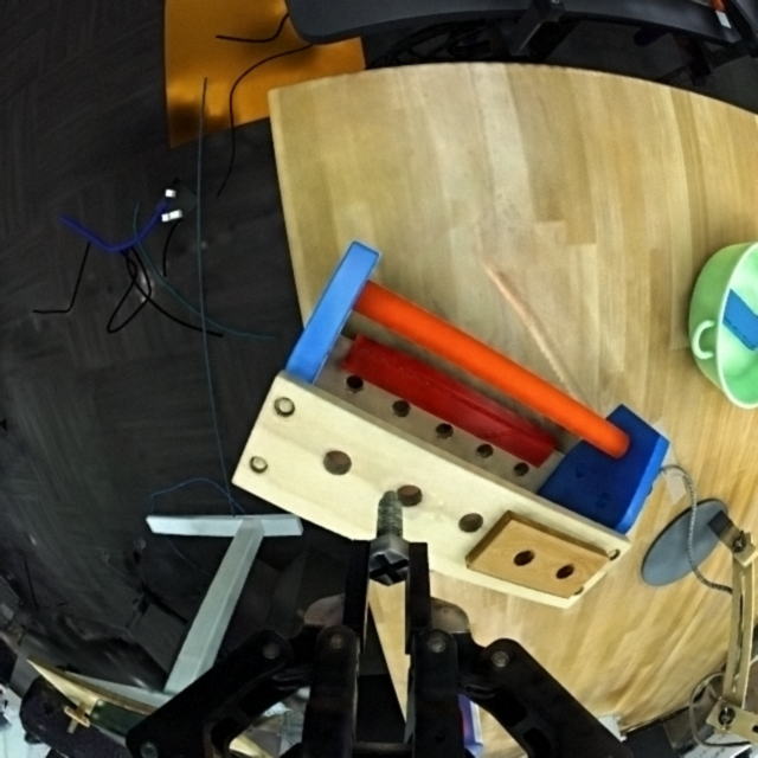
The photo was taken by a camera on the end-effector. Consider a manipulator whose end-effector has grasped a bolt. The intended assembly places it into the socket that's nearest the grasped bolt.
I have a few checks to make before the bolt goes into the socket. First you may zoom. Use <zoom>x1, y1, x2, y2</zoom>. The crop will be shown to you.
<zoom>320, 460, 450, 590</zoom>
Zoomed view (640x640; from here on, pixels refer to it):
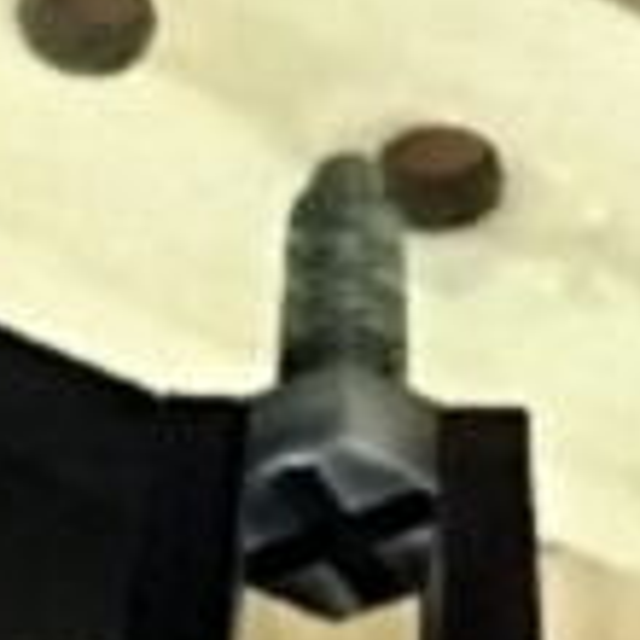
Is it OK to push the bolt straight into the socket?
No. Swing the bolt's tail end 5 degrees further from the camera, pivoting on its leading end. Move the bolt 9 mm to the right and 8 mm further from the camera. Then push it straight in.
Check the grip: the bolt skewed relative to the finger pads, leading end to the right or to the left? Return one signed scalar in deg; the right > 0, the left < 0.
0
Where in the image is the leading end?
(346, 181)
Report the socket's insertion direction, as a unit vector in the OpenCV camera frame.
[0.03, -0.33, 0.94]
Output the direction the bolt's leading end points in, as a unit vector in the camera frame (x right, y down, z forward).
[0.04, -0.26, 0.97]
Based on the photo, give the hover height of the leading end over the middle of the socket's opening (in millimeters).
11
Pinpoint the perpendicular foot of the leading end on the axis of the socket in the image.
(441, 244)
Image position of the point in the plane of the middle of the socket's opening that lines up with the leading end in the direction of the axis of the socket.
(347, 118)
